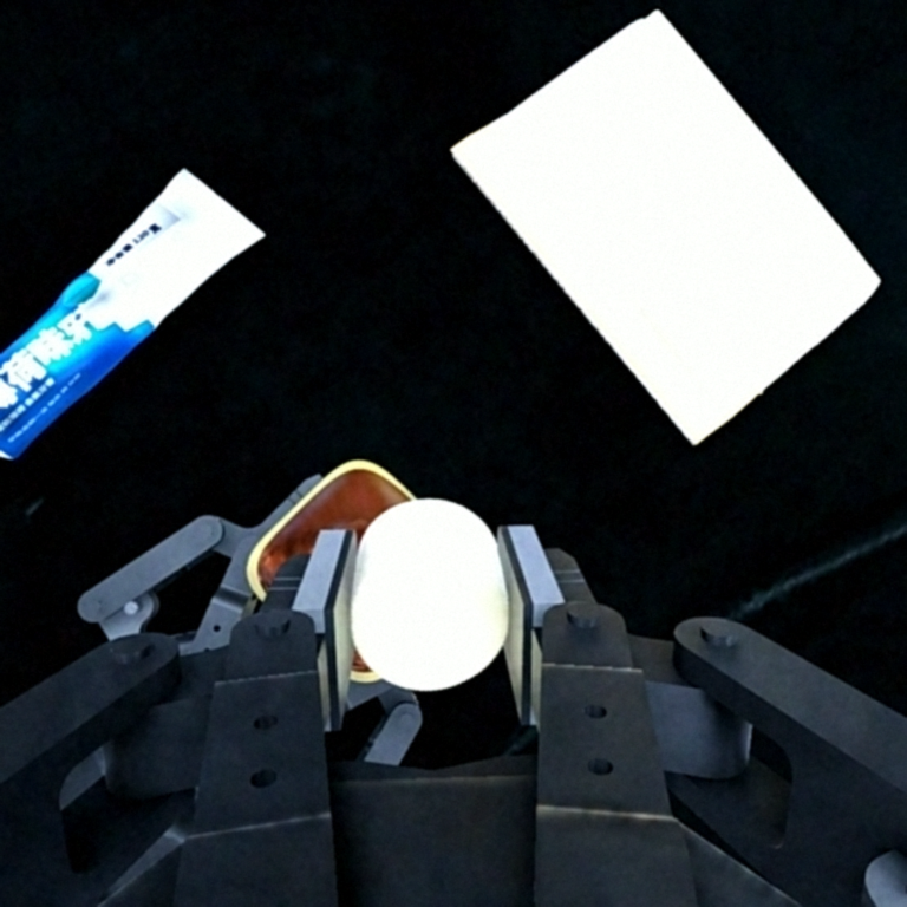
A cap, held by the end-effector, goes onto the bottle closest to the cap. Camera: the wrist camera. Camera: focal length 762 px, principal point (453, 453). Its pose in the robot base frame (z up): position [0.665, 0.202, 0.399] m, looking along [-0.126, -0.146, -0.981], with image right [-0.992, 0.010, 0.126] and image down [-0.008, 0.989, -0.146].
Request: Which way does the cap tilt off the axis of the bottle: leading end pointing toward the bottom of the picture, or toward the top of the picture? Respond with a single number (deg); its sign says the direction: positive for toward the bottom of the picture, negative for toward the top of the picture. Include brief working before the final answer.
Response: Leading end at (429, 565)
20 mm back along its center line: (430, 609)
If it were straight, that would be at (439, 564)
The difference has a component of 45.0 px toward the bottom of the picture
At about 5.36 px/mm, that's 45.0 / 5.36 = 8.4 mm
Its rear end leans asin(8.4 / 20) = 25° that way, so its leading end points toward the top of the picture
Final answer: -25
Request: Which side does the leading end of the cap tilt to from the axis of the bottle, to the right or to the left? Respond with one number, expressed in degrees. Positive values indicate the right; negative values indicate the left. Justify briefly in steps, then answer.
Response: Leading end at (429, 565)
20 mm back along its center line: (430, 609)
If it were straight, that would be at (439, 564)
The difference has a component of 7.9 px to the left
At about 5.26 px/mm, that's 7.9 / 5.26 = 1.5 mm
Its rear end leans asin(1.5 / 20) = 4° that way, so its leading end points to the right
Final answer: 4
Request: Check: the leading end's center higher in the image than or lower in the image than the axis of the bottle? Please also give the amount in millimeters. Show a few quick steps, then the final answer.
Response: Leading end at (429, 565), bottle at (361, 568)
Gap along the axis ≈ 30.0 mm
Pushed straight on, it lands at (418, 565)
Its miss has a component of 2.7 px toward the top of the picture
Scale that way ≈ 4.01 px/mm
Offset = 2.7 / 4.01 = 0.7 mm
Final answer: 0.7 mm higher
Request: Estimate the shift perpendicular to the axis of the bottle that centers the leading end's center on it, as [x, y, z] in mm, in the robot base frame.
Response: [14.3, 0.5, 0.0]
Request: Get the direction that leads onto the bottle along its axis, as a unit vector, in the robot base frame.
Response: [0.00, 0.00, -1.00]
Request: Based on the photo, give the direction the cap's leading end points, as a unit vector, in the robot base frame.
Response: [-0.08, -0.42, -0.90]
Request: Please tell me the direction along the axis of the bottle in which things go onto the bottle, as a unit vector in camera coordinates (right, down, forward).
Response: [-0.13, 0.15, 0.98]
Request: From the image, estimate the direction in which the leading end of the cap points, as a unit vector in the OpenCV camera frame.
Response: [-0.04, -0.28, 0.96]
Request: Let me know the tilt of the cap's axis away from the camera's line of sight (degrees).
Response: 25
